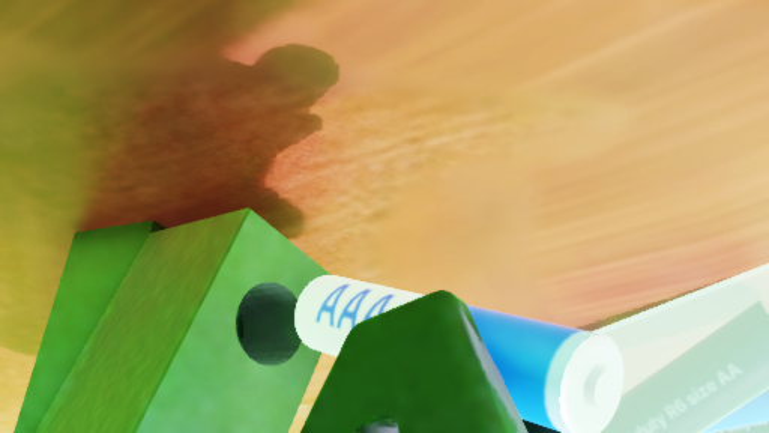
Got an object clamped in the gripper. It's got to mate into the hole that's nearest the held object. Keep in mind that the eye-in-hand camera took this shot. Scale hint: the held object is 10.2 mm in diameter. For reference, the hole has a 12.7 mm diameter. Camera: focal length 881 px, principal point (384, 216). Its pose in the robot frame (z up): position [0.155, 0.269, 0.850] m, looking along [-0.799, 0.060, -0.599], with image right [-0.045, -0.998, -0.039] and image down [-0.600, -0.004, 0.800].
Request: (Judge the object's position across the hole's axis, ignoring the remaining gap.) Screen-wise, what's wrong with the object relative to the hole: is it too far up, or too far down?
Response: It's too far up on the screen.

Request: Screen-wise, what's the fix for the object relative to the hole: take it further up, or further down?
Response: Take it further down on the screen.

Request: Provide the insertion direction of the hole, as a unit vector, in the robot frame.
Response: [-0.62, 0.73, -0.29]

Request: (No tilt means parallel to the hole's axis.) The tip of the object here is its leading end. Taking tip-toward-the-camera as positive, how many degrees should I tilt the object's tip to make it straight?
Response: 3.4 degrees

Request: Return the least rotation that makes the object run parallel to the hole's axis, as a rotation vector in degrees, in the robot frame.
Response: [9, 9, 3]

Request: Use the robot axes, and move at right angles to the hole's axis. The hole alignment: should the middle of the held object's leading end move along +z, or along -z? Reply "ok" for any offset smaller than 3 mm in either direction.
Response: ok

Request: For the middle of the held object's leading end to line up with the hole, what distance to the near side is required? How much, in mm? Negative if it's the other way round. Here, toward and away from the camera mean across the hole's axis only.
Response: -4.2

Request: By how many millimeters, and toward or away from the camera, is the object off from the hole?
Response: 4.2 mm toward the camera.

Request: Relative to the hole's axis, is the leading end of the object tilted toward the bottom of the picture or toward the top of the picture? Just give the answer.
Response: up

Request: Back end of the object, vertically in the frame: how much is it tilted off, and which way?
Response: 13.0°, down

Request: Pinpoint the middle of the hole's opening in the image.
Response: (271, 323)

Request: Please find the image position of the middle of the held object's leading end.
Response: (323, 312)

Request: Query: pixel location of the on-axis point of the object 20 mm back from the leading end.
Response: (425, 340)

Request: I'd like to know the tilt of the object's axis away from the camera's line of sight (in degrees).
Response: 38.3

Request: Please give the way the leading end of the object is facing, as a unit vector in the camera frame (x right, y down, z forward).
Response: [-0.65, -0.08, 0.76]

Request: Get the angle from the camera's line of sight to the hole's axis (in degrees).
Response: 36.4

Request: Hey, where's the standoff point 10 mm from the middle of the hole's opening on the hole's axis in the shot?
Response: (312, 319)

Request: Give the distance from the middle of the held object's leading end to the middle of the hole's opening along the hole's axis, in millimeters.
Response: 17.8

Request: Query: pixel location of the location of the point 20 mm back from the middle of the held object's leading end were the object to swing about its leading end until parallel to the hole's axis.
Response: (431, 301)

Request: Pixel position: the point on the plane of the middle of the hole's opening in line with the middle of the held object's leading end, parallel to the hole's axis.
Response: (247, 319)

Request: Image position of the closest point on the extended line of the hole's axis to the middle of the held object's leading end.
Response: (347, 316)
